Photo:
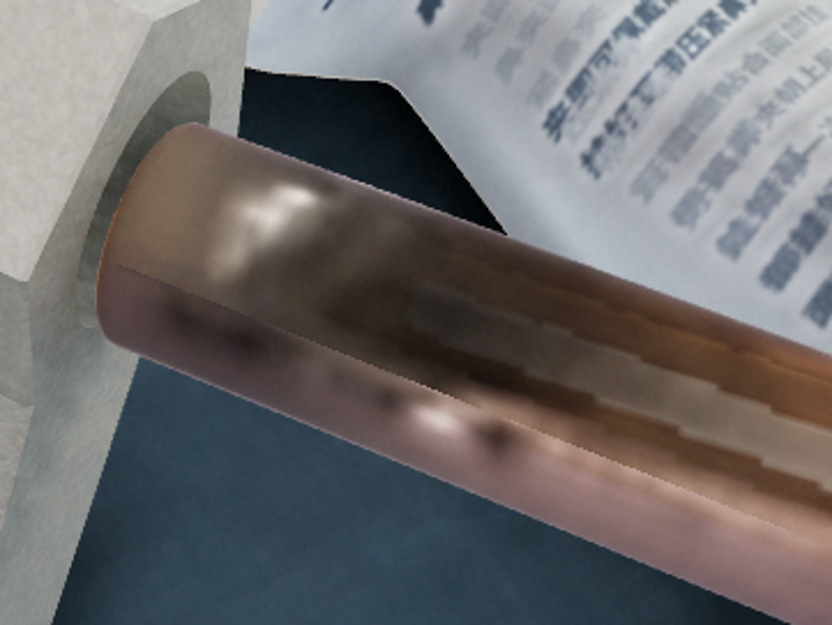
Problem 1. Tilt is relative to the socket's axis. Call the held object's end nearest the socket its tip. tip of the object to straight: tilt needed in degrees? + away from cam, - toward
-2.4°
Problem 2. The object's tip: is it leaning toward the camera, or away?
away
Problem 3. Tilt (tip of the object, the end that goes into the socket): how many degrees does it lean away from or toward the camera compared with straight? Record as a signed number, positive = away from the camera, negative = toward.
2.4°
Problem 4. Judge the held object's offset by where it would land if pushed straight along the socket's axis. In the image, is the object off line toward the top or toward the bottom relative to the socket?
Toward the bottom
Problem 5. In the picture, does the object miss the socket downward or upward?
It misses downward in the picture.
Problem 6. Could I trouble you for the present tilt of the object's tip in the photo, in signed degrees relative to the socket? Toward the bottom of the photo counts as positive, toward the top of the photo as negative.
+3.4°
